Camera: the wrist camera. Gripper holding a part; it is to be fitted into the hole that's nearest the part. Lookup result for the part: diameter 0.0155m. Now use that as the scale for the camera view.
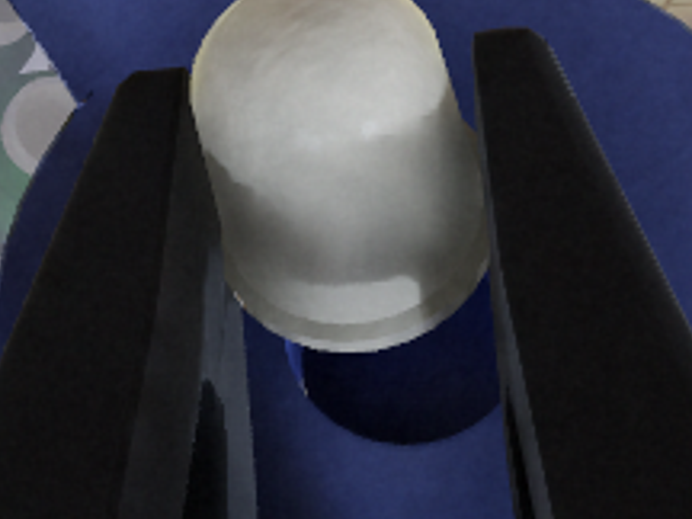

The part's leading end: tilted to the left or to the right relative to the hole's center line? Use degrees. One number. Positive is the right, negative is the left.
+1
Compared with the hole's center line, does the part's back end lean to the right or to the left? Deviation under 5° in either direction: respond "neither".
neither
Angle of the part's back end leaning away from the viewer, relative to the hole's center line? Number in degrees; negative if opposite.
+7
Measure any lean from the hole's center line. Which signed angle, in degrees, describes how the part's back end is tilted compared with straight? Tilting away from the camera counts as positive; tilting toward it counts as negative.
+7°
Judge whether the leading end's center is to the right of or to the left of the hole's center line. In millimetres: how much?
1.6 mm left
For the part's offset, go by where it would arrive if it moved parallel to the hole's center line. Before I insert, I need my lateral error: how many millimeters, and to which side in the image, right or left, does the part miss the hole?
1.6 mm, left
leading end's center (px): [355, 218]
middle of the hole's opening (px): [405, 323]
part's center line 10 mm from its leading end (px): [328, 130]
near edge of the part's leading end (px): [383, 349]
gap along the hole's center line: 23.4 mm
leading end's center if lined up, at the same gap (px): [383, 211]
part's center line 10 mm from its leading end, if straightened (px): [338, 151]
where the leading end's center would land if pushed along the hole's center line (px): [383, 328]
